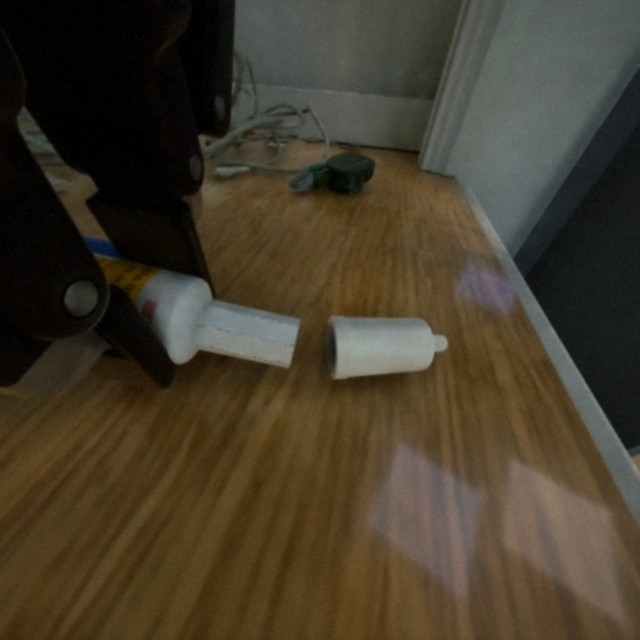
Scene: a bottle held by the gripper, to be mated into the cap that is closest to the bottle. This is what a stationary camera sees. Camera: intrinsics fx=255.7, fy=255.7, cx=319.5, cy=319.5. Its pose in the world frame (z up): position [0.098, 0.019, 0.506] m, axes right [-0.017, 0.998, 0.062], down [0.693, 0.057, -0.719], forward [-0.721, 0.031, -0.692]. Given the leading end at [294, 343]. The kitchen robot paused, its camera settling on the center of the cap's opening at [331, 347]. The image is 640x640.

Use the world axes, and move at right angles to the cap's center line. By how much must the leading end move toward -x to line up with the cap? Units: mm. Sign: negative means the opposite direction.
+0.4
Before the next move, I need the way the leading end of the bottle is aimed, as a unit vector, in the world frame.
[0.08, 0.98, -0.16]
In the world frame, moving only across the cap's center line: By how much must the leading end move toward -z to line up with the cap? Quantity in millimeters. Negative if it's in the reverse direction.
+2.9
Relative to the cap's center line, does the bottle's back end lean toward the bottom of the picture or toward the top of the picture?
Up
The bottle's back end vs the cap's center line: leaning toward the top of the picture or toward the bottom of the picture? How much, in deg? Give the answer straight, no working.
Up, 14°
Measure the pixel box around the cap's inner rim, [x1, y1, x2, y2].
[327, 321, 335, 374]
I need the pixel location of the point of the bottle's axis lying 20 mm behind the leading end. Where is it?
[227, 329]
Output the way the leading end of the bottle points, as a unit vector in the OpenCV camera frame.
[0.97, 0.22, 0.08]
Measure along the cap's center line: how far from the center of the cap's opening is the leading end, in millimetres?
11.3 mm
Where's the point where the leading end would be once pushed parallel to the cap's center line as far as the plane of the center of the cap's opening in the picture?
[332, 342]
